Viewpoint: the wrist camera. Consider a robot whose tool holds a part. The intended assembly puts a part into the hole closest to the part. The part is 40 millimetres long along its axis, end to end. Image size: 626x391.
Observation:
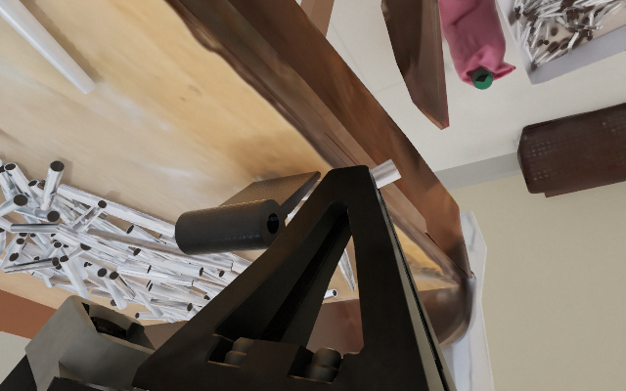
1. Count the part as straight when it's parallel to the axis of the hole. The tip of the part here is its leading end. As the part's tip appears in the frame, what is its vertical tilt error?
Tip tilted down

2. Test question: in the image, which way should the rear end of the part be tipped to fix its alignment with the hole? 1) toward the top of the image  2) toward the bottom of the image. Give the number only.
2

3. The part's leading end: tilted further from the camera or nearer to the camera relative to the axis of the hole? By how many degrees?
11° nearer
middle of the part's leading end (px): (291, 221)
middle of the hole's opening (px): (273, 223)
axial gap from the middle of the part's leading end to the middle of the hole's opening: 7.7 mm
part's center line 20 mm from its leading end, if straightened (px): (345, 214)
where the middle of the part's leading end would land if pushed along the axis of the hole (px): (272, 223)
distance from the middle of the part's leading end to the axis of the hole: 0.5 mm
